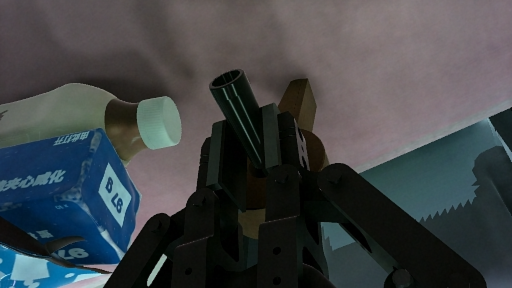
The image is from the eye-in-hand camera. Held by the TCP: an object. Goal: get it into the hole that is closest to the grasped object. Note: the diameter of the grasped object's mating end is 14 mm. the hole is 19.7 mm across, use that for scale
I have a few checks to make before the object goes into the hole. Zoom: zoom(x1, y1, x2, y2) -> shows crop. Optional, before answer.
zoom(150, 40, 360, 250)
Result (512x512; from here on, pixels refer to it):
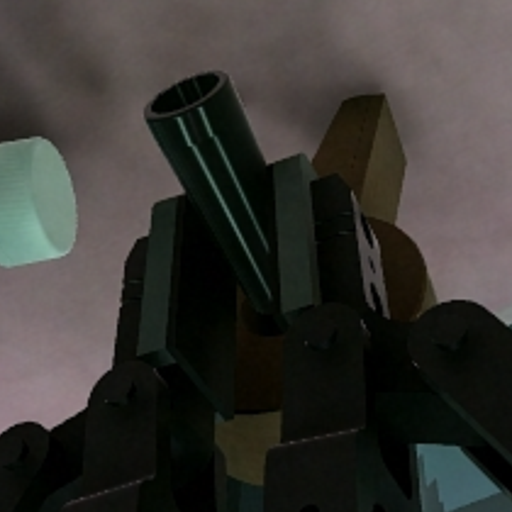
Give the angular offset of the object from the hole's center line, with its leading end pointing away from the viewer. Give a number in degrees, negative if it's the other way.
-5.5
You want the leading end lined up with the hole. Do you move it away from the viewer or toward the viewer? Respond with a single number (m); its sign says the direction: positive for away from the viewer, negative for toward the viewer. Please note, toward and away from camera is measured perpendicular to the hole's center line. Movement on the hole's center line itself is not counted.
0.0137
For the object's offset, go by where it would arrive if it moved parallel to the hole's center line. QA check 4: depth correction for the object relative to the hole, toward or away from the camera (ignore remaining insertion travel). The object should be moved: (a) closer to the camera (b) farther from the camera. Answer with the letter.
b
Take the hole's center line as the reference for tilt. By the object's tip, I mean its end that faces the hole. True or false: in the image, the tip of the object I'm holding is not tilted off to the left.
True
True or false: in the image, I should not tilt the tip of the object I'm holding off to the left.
False
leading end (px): [282, 292]
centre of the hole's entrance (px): [284, 302]
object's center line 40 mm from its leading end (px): [193, 110]
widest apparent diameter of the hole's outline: 95 px
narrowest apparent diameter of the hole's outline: 58 px
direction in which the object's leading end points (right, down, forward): [0.39, 0.79, 0.48]
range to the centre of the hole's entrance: 20.8 cm
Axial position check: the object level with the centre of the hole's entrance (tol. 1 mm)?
no
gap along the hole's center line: 0.0127 m
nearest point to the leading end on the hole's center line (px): [263, 256]
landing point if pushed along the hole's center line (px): [303, 340]
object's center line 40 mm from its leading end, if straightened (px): [203, 116]
